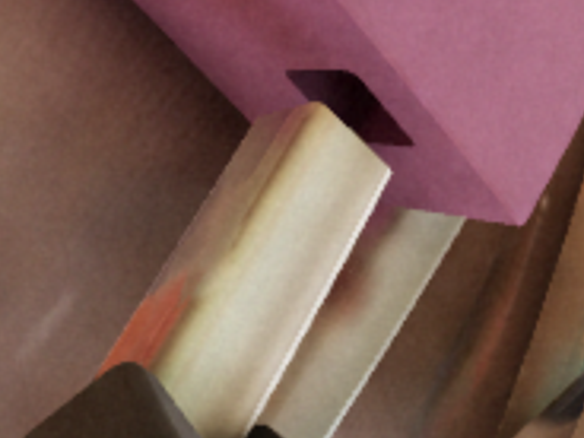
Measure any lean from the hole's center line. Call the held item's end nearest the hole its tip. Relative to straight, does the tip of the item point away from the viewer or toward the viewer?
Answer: away
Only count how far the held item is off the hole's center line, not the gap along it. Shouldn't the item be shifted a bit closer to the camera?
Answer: No
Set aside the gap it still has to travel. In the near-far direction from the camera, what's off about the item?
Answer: It's too near the camera.
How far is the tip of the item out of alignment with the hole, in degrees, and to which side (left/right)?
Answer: 4 degrees, left
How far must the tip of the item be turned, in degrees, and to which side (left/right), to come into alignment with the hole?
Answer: 4 degrees, right
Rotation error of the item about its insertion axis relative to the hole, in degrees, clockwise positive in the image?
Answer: -7
